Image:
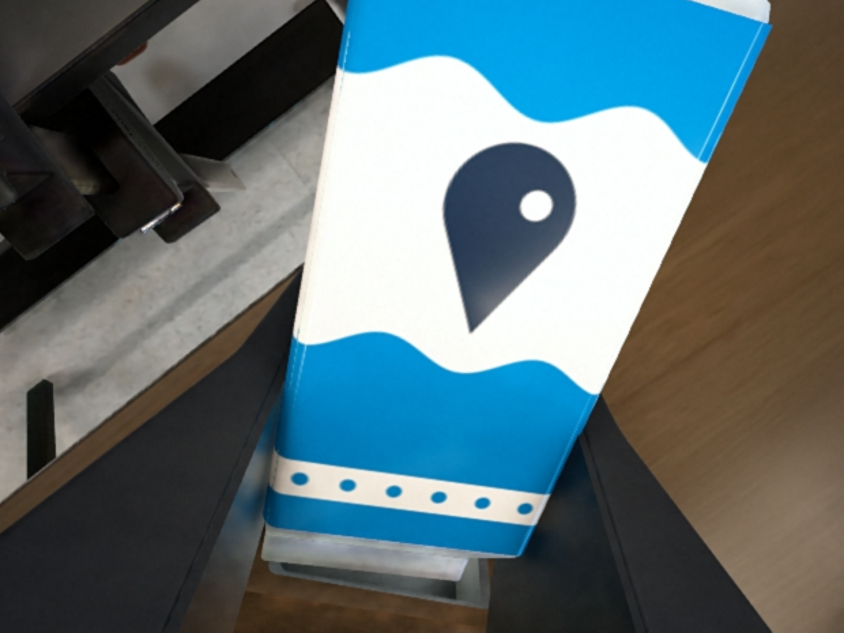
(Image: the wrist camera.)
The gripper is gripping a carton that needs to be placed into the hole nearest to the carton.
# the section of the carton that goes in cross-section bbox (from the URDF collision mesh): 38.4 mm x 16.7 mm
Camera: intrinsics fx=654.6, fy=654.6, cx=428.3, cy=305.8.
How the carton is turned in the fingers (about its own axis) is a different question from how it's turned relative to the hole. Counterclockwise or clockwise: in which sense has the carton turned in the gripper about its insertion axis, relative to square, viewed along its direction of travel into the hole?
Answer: Counterclockwise
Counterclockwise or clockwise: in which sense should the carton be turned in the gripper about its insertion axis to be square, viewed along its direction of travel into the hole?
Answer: Clockwise
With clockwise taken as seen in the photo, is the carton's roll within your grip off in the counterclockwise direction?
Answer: Yes
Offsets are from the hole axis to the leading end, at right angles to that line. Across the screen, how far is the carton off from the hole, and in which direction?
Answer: 3.1 mm to the left
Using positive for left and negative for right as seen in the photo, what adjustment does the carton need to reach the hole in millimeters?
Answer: -3.1 mm
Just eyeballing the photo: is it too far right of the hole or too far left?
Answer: It's too far left.
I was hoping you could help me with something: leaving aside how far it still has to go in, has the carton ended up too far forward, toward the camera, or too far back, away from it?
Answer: forward
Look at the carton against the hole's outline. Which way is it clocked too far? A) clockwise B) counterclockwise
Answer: B
